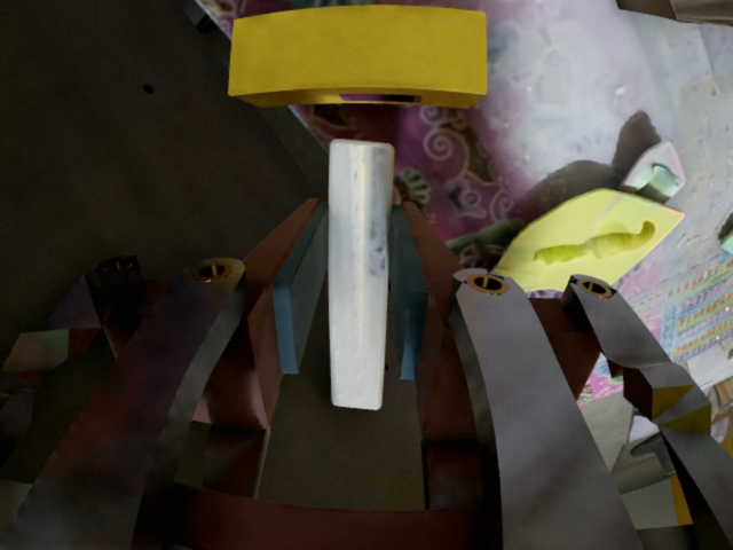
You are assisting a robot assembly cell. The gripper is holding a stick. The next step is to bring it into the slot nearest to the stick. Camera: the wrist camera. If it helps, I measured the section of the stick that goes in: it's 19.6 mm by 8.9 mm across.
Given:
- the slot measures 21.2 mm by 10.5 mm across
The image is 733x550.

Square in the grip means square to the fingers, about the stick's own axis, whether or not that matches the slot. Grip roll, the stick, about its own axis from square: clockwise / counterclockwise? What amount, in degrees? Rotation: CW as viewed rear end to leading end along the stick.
1 degree counterclockwise
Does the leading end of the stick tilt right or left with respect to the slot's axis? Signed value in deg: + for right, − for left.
0
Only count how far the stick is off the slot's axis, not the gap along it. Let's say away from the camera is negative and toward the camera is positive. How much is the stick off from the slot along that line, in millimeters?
+4.7 mm
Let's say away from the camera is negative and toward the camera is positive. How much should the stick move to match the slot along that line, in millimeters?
-4.7 mm
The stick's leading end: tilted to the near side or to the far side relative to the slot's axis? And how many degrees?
0 degrees
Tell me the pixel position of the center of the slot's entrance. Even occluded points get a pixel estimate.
(380, 97)
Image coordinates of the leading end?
(361, 139)
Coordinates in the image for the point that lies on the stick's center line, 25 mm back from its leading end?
(358, 218)
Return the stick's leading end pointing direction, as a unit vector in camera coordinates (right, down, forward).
[0.04, -0.95, -0.30]
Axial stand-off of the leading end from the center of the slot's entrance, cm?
1.47 cm
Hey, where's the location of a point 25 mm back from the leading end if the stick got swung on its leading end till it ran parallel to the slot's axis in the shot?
(359, 218)
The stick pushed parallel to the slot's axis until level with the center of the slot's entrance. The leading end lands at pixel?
(362, 94)
